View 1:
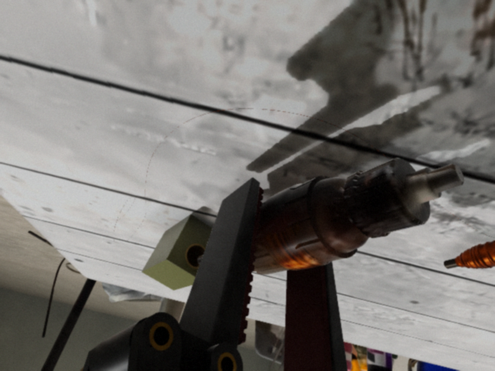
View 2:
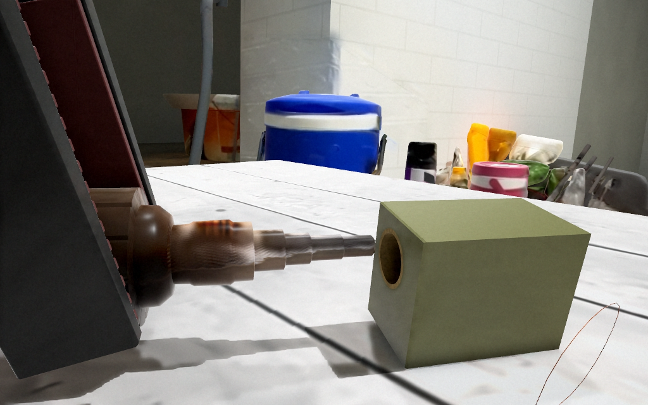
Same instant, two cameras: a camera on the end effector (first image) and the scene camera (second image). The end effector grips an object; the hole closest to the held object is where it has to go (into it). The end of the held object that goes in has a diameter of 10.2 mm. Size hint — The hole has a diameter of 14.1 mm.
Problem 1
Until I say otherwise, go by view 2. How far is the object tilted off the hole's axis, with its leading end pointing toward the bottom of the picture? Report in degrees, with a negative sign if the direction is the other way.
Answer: 0

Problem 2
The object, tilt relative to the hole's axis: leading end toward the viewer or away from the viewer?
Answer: toward

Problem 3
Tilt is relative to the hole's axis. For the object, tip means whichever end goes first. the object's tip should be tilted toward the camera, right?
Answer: no

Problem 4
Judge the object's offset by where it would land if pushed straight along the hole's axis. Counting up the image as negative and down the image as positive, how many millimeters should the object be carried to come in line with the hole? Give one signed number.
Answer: +3.8 mm
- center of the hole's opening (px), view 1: [196, 256]
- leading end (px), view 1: [200, 260]
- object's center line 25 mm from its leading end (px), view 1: [222, 253]
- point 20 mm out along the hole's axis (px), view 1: [211, 249]
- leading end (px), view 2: [373, 245]
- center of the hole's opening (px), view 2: [390, 258]
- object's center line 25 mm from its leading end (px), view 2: [281, 249]
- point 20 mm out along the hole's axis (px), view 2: [319, 262]
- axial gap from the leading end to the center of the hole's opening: 4.6 mm
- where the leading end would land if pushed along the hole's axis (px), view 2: [388, 244]
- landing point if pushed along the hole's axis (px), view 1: [197, 261]

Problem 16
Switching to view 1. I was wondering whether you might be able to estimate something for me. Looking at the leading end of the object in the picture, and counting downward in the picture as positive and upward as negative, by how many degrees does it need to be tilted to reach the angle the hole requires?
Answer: +2°

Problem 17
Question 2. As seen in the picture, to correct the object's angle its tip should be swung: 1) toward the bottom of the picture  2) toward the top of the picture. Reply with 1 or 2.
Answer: 1
